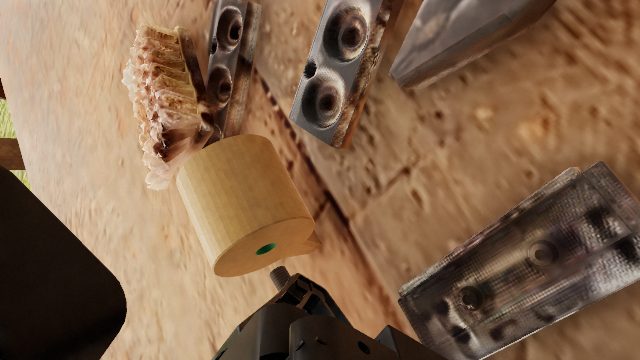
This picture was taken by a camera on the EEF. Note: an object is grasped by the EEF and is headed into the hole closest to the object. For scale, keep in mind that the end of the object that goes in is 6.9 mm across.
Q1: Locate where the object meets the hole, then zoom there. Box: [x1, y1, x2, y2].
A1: [220, 210, 320, 310]
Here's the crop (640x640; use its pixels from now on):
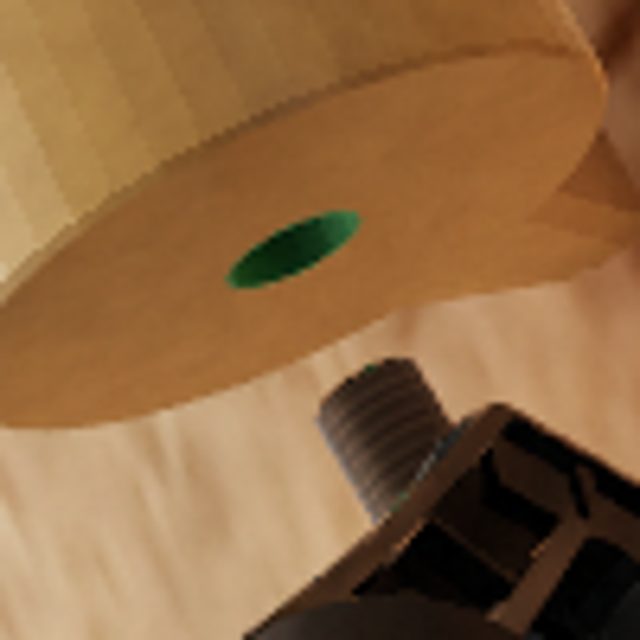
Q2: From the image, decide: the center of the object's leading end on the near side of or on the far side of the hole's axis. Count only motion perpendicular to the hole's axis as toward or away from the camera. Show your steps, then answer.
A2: Leading end at (361, 384), hole at (294, 250)
Gap along the axis ≈ 8.1 mm
Pushed straight in, it lands at (303, 265)
Its miss has a component of 18.2 px to the far side
Scale that way ≈ 5.4 px/mm
Offset = 18.2 / 5.4 = 3.4 mm
Answer: Far side
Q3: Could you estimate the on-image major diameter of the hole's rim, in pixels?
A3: 136
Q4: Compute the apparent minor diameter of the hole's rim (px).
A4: 43
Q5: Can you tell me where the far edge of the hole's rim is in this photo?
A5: (303, 269)
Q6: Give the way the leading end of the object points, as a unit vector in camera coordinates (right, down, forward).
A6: [-0.53, -0.76, 0.38]
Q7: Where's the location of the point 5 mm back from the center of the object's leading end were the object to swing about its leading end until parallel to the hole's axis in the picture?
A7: (397, 460)
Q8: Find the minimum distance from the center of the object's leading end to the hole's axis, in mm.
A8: 3.4
